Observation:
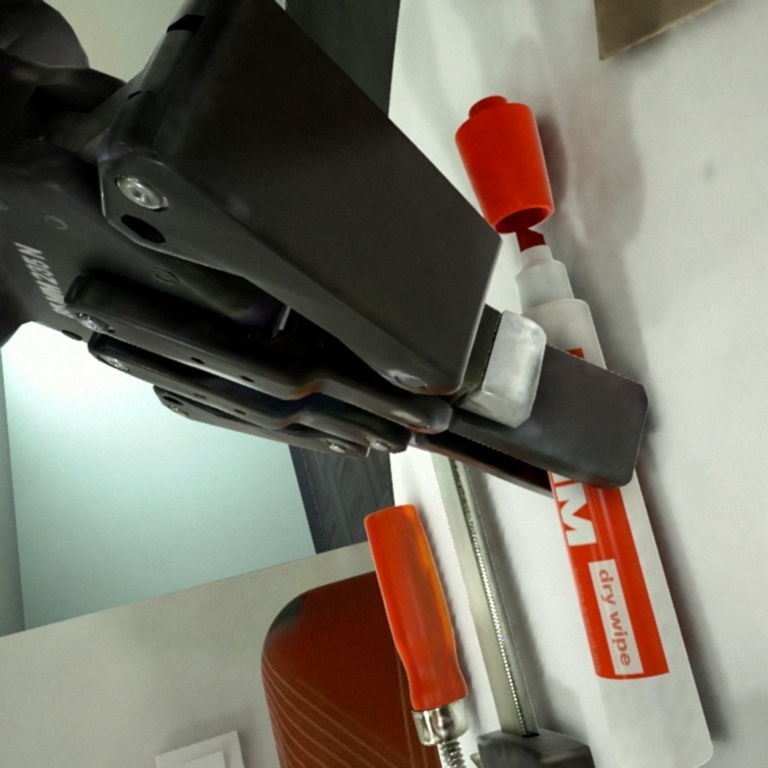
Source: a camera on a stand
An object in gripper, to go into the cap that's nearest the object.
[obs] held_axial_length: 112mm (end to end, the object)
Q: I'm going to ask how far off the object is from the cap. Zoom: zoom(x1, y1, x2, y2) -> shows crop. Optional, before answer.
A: zoom(450, 180, 650, 380)
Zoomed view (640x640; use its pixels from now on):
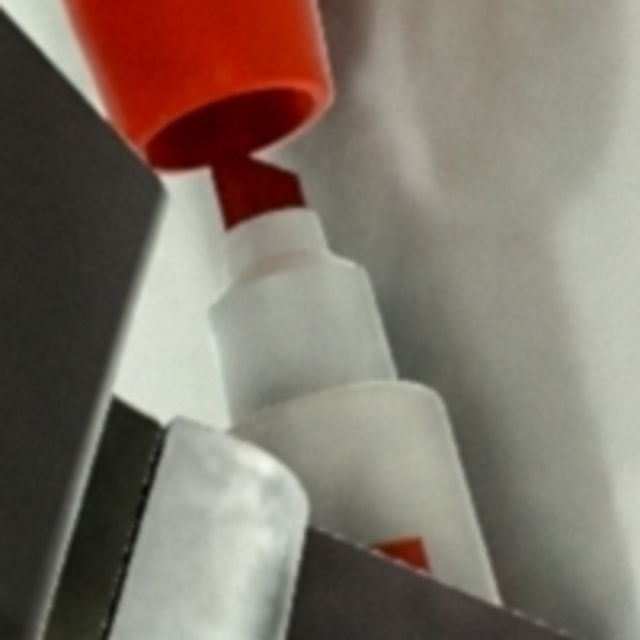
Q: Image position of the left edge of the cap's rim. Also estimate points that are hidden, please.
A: [143, 158]
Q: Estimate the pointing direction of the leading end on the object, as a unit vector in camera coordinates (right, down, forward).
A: [-0.20, -0.96, 0.20]
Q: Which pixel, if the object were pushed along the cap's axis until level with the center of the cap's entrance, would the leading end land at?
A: [235, 147]
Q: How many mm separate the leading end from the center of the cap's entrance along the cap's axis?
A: 0.6 mm
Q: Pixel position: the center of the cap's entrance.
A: [228, 129]
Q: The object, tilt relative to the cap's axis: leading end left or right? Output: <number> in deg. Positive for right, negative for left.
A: +2
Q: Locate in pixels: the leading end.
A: [238, 156]
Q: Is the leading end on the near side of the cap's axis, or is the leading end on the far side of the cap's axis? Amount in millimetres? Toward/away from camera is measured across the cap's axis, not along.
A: 3.8 mm to the far side
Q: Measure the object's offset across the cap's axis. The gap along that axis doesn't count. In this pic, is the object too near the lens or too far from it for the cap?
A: Too far
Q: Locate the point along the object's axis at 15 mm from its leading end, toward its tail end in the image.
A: [289, 355]
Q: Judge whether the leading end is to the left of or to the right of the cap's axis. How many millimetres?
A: 0.1 mm right
